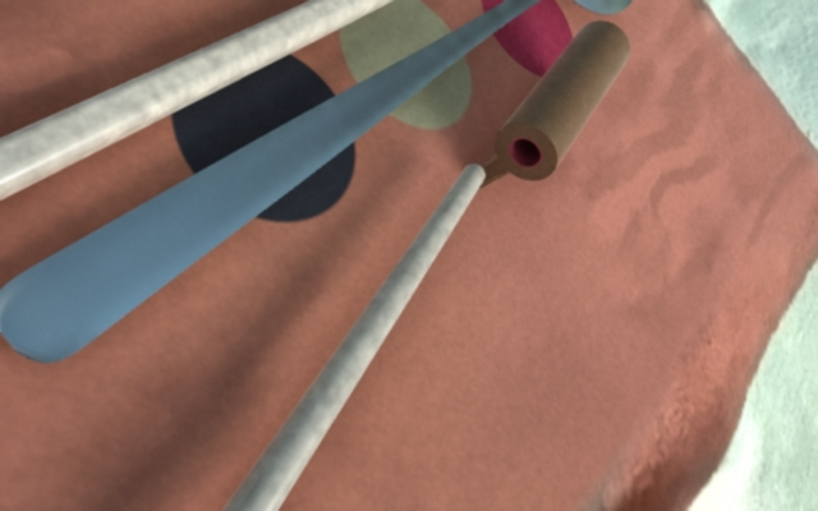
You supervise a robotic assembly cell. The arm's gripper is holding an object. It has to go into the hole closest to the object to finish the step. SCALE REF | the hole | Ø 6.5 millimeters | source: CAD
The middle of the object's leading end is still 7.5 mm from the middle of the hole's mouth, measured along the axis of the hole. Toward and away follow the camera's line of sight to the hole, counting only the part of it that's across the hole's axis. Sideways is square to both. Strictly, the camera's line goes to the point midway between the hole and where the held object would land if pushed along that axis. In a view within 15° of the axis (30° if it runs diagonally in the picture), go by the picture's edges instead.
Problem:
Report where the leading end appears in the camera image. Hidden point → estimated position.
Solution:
(476, 170)
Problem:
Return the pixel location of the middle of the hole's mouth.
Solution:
(525, 152)
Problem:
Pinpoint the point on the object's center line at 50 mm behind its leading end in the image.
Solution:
(357, 349)
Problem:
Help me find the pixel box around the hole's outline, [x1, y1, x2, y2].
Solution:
[510, 139, 540, 166]
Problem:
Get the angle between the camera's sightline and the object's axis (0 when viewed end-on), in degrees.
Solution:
44°
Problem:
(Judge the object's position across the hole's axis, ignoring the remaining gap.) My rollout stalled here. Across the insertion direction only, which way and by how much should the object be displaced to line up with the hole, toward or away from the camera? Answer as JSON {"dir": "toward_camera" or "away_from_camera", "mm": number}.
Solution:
{"dir": "toward_camera", "mm": 5.1}
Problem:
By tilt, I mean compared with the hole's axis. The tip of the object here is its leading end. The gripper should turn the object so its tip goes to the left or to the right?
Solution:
So the tip goes to the right.
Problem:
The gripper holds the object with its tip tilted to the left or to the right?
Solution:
The tip is tilted to the left.
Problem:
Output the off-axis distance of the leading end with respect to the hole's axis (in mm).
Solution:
7.8 mm
